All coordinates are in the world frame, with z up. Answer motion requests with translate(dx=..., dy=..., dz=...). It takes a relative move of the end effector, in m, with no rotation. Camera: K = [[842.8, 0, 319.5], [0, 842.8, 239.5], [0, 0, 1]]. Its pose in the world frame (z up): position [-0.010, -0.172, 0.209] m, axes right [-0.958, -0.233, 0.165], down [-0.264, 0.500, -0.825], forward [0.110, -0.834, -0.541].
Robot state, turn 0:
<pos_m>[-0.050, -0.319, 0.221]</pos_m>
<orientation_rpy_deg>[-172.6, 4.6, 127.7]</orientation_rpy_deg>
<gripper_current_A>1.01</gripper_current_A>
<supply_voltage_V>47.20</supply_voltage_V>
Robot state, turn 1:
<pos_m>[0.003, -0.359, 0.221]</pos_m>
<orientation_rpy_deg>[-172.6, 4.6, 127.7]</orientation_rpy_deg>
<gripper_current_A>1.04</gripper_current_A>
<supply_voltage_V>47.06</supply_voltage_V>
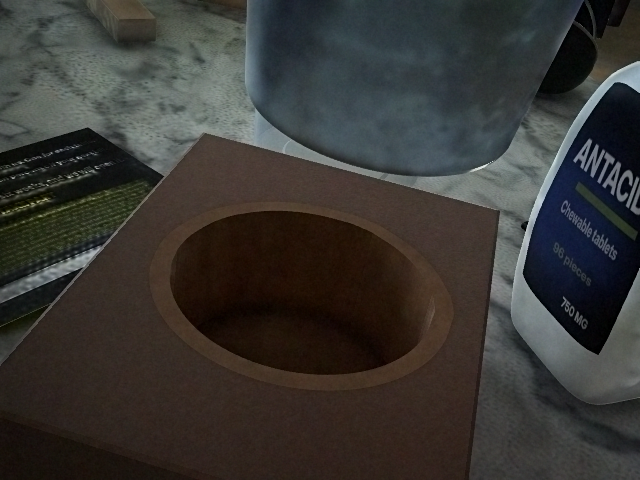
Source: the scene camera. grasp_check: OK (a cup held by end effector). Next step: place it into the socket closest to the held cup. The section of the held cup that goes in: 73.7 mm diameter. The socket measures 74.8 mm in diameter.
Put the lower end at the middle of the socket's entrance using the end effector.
translate(dx=0.010, dy=-0.003, dz=-0.057)
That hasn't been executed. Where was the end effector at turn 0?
[-0.050, -0.319, 0.221]
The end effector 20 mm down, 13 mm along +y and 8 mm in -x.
translate(dx=-0.008, dy=0.013, dz=-0.020)
